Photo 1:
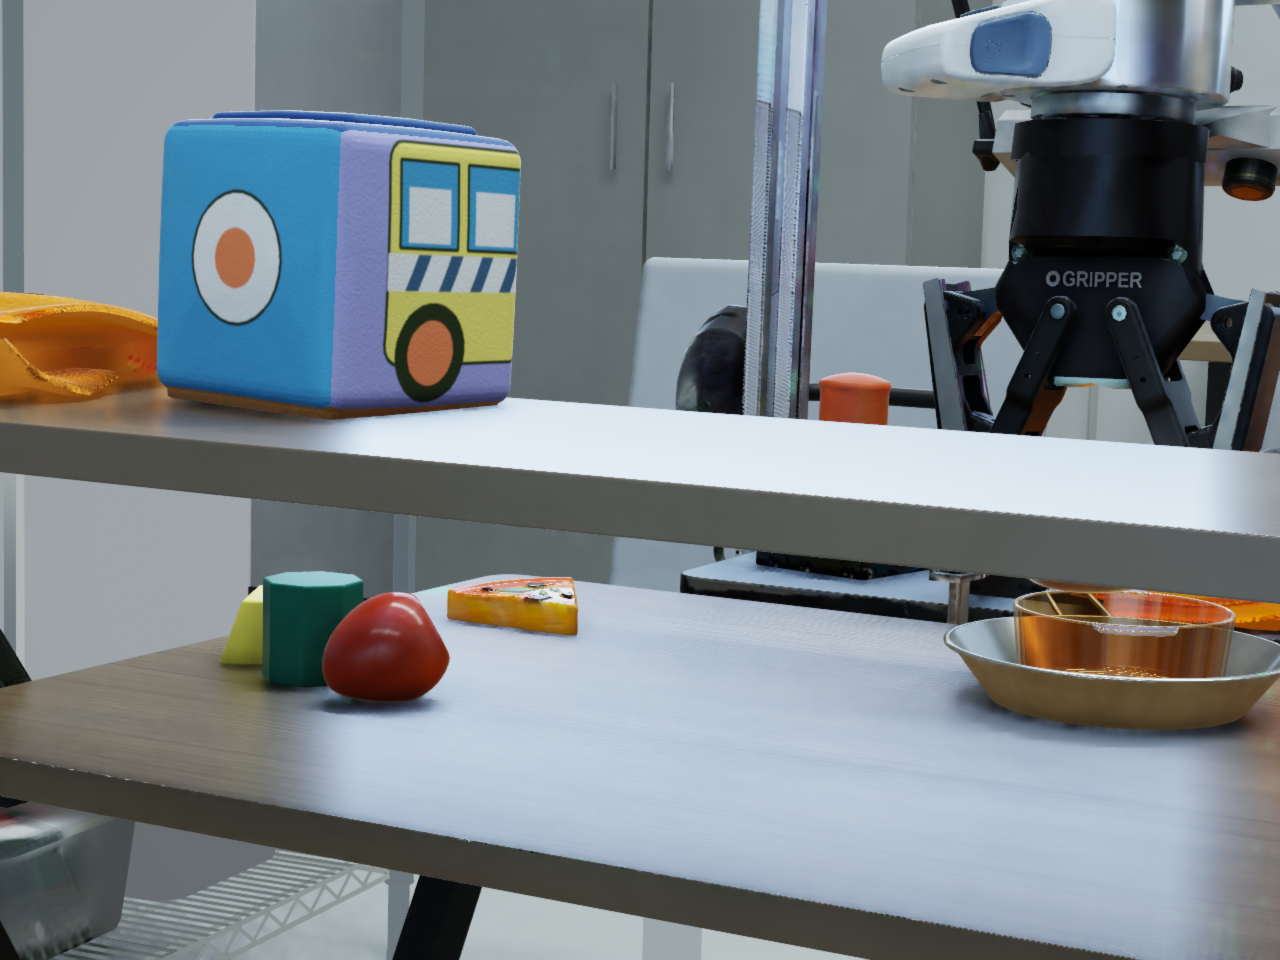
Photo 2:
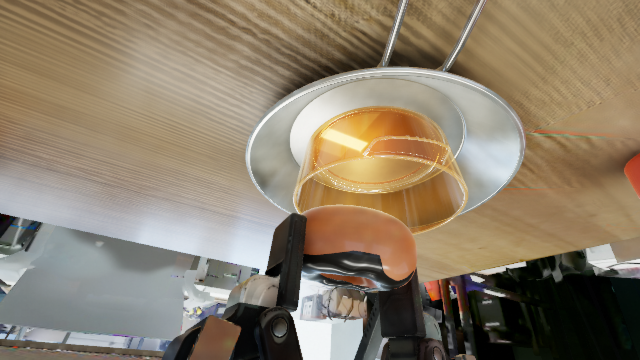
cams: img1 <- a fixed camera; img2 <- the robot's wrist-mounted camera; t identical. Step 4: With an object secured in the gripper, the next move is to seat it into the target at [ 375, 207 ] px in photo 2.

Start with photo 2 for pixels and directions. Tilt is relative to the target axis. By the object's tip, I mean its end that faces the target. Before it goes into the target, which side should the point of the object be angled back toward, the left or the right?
It should be angled back toward the left.

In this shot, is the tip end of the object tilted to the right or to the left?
It's tilted to the right.

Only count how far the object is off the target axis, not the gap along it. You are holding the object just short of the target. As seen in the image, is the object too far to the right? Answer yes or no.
No

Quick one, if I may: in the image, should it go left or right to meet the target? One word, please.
right

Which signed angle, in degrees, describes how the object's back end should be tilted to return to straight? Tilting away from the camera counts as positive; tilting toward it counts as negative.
-6°

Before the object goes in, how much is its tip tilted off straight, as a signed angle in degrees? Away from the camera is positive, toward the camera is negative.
-6°

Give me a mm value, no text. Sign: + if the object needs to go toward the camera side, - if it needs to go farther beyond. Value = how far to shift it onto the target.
-5

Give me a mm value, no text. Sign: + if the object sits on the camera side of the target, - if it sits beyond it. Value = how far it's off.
5

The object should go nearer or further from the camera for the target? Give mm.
Further, 5 mm.
